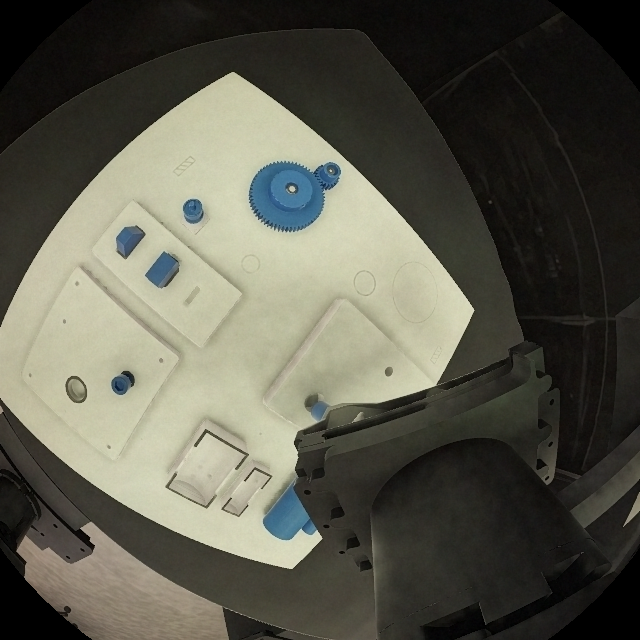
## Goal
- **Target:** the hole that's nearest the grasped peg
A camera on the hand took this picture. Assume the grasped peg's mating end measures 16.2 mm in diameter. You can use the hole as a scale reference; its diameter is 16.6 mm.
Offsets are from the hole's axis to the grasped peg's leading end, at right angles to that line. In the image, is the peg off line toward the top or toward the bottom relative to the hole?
Toward the bottom
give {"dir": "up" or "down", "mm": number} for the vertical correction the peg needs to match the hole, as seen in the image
{"dir": "up", "mm": 3}
